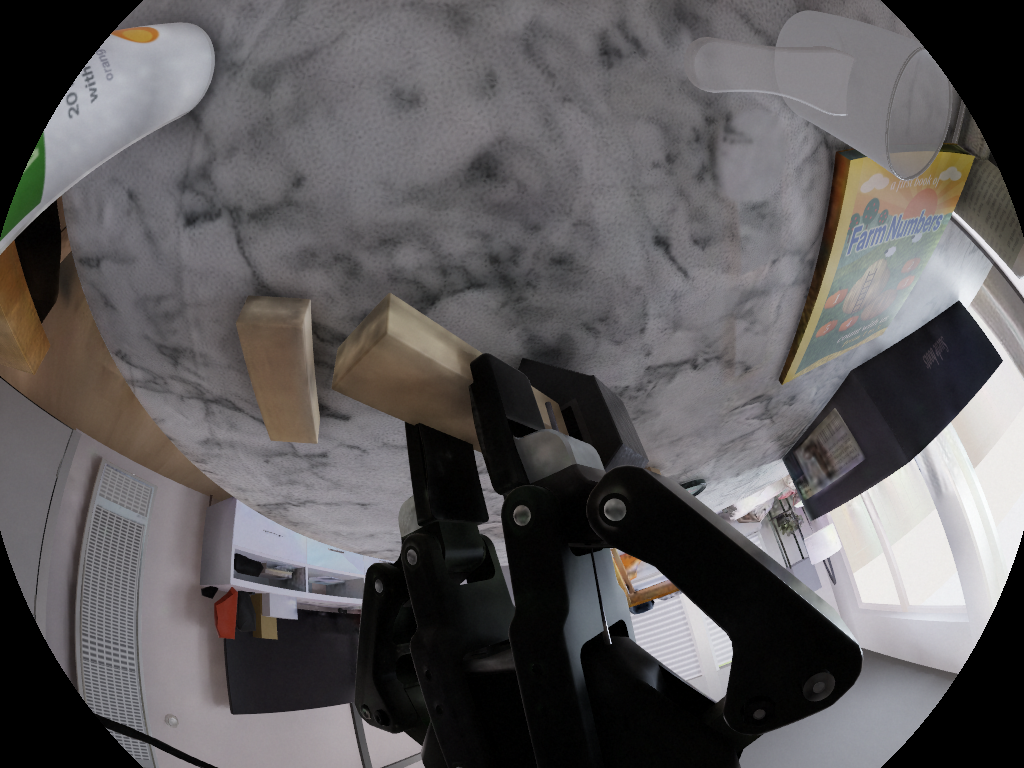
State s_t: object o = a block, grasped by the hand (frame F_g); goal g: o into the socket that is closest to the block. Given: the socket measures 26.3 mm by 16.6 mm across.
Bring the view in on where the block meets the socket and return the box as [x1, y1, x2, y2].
[310, 250, 700, 640]
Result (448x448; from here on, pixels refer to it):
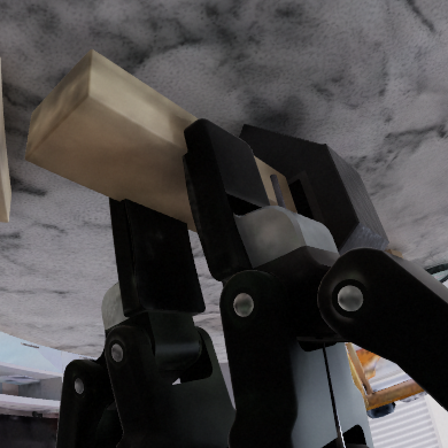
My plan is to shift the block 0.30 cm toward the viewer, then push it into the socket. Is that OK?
Yes. It's already straight, so go ahead.
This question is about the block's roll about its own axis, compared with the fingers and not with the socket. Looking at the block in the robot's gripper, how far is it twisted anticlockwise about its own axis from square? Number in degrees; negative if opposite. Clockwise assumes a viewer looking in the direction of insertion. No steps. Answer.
1
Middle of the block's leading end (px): (261, 212)
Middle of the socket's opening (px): (273, 219)
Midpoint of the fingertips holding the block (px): (176, 162)
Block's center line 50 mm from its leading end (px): (142, 151)
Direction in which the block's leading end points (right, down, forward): [0.62, 0.39, 0.68]
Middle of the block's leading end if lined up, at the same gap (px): (267, 216)
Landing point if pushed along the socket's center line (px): (267, 215)
